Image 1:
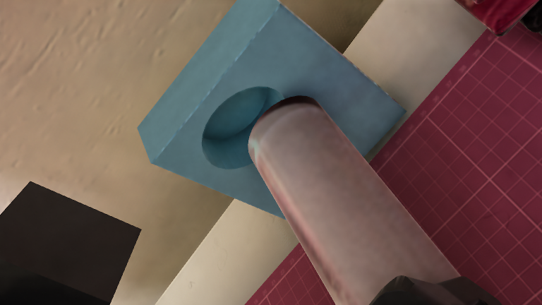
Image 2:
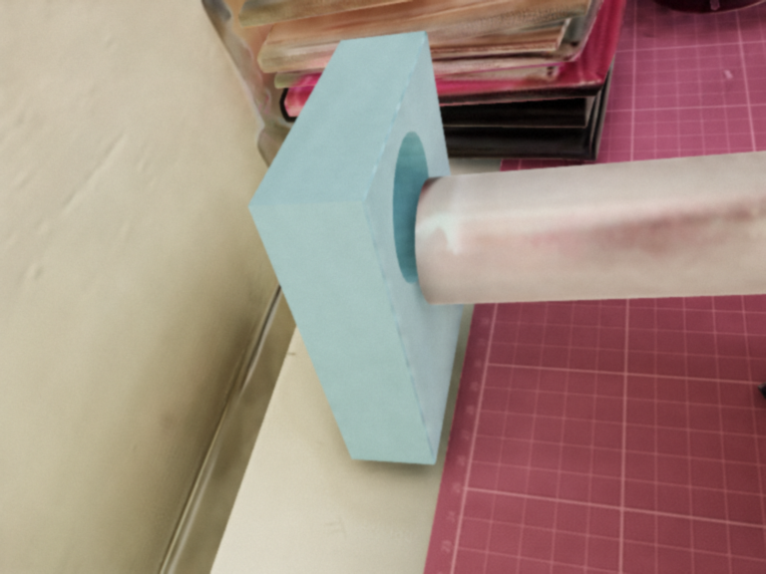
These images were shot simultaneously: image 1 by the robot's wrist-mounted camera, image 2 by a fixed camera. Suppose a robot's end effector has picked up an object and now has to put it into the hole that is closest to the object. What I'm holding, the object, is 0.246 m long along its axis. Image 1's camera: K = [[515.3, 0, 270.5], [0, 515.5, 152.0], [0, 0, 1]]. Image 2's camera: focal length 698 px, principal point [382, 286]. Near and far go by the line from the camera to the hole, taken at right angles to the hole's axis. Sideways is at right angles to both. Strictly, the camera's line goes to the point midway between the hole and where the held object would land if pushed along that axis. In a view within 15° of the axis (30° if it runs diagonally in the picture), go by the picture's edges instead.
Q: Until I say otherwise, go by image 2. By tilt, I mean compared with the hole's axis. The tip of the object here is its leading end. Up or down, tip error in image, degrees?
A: Down 1.7°
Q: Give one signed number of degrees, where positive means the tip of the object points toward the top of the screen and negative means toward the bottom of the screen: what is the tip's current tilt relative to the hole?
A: -1.7
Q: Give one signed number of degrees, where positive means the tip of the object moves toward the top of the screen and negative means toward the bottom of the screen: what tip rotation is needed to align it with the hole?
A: 1.7
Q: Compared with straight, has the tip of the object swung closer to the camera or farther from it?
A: farther
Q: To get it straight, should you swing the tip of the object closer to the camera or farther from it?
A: closer
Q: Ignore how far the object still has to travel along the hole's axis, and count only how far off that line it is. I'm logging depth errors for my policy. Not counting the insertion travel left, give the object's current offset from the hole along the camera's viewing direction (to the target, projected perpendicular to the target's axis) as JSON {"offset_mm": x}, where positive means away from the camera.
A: {"offset_mm": 19.6}
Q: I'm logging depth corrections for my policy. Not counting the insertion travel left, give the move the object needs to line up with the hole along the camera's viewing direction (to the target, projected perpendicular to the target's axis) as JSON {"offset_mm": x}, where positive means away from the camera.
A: {"offset_mm": -19.6}
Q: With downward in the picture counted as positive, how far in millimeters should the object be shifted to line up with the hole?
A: -10.4 mm
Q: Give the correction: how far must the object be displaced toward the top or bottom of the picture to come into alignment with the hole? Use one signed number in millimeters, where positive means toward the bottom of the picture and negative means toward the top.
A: -10.4 mm
